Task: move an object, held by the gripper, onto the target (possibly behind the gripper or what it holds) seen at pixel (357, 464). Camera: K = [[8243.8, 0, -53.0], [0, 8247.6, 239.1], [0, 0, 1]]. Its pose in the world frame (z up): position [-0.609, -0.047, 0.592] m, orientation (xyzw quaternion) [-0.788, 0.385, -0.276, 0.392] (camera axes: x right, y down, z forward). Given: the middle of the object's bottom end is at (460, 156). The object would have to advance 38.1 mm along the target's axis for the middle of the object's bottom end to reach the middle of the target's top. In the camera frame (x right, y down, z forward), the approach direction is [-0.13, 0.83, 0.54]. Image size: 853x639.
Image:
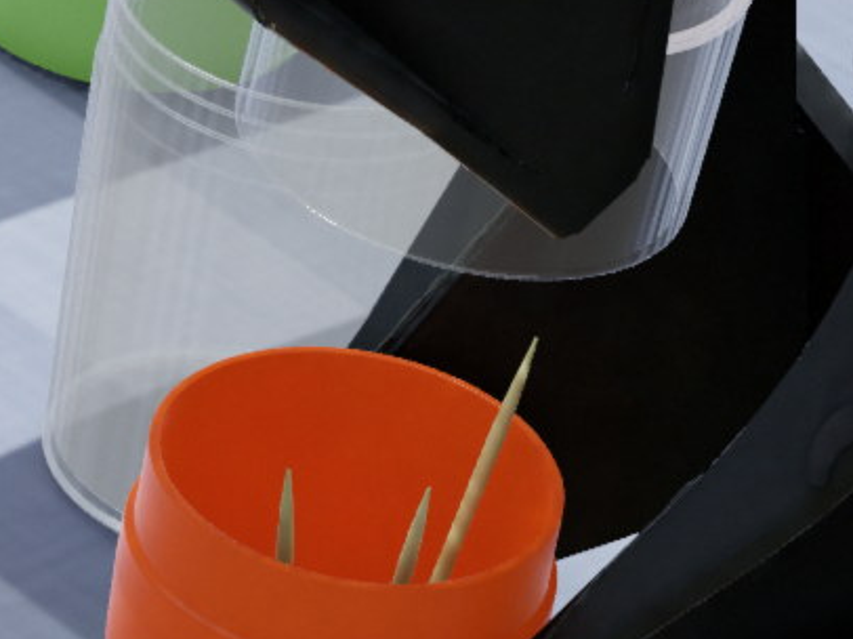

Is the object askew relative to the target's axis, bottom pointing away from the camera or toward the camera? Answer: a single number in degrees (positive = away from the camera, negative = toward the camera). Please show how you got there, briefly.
If it were straight, the object would be seen about 59° from end-on
It's seen about 61° from end-on
Its upper end leans 61 - 59 = 2° away from the camera, so its bottom points toward the camera
Answer: -2
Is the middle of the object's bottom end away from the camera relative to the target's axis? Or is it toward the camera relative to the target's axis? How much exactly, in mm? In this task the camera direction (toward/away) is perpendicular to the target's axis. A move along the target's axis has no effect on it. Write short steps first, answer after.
Bottom at (460, 156), target at (357, 464)
Gap along the axis ≈ 38.1 mm
Pushed straight on, it lands at (400, 457)
Its miss has a component of 14.5 px away from the camera
Scale that way ≈ 5.24 px/mm
Offset = 14.5 / 5.24 = 2.8 mm
Answer: Away, 2.8 mm
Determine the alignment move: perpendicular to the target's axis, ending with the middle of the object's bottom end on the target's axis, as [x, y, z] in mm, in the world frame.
[-4.3, 2.8, 0.0]
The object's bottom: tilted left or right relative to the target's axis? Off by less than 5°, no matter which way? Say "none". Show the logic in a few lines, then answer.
Bottom at (460, 156)
10 mm back along its center line: (482, 73)
If it were straight, that would be at (476, 74)
The difference has a component of 5.6 px right
At about 9.76 px/mm, that's 5.6 / 9.76 = 0.6 mm
Its upper end leans asin(0.6 / 10) = 3° that way, so its bottom points left
Answer: none
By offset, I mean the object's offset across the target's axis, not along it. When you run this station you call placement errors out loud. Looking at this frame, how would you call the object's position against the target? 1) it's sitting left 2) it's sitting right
2
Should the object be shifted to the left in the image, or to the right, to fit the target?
It should be shifted to the left.
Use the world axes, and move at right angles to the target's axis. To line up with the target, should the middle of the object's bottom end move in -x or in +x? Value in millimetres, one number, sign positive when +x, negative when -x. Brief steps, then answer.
Move right ≈ -4.3 mm, along [0.42, -0.91, 0.00]
Move away from the camera ≈ -2.8 mm, along [0.91, 0.42, 0.00]
x: -4.3 × 0.42 + -2.8 × 0.91 = -4.4 mm
Answer: -4.4
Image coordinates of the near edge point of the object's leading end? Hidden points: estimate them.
(439, 269)
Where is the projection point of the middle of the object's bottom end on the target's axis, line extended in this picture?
(416, 161)
